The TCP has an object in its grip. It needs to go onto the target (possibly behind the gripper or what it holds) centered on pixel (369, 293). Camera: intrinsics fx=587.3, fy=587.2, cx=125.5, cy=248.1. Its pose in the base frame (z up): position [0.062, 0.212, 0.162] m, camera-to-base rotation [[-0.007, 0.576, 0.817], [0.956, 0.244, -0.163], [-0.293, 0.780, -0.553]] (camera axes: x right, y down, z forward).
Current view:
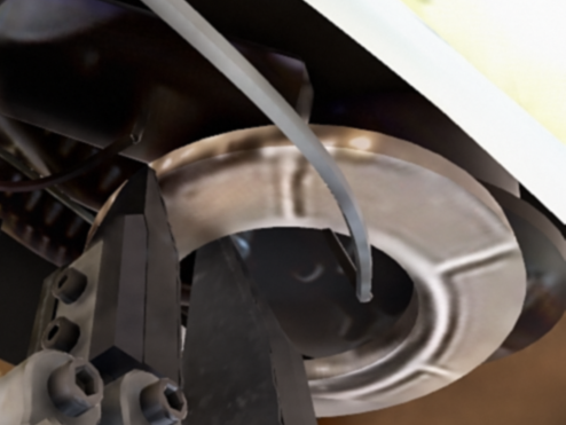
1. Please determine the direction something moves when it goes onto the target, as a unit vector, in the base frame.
[0.00, 0.00, -1.00]

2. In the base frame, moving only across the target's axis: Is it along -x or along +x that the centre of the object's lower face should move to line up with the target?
+x

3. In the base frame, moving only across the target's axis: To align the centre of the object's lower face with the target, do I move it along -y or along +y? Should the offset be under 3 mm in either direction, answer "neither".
+y

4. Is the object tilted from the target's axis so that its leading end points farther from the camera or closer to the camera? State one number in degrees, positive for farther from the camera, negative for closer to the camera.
5.9

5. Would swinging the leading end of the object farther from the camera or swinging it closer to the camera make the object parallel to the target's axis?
closer

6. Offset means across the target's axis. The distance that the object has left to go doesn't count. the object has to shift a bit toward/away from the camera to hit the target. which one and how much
away, 13 mm

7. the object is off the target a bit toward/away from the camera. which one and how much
toward, 13 mm

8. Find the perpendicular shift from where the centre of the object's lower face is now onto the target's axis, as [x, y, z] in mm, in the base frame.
[8.1, 23.9, 0.0]

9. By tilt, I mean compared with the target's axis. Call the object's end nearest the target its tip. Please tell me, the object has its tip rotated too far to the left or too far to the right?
Too far to the left.

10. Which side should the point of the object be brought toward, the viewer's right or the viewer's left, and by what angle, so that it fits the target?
The viewer's right, 9.4°

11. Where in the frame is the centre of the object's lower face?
(281, 293)

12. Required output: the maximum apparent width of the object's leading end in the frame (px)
433 px

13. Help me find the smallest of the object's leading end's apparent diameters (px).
273 px

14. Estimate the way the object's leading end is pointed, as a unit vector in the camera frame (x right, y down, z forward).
[0.15, -0.72, 0.67]

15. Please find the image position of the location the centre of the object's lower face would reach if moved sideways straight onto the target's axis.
(366, 333)

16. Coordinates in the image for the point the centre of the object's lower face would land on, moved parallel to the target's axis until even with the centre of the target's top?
(288, 254)

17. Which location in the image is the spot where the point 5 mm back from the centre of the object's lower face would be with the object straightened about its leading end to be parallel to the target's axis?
(278, 310)
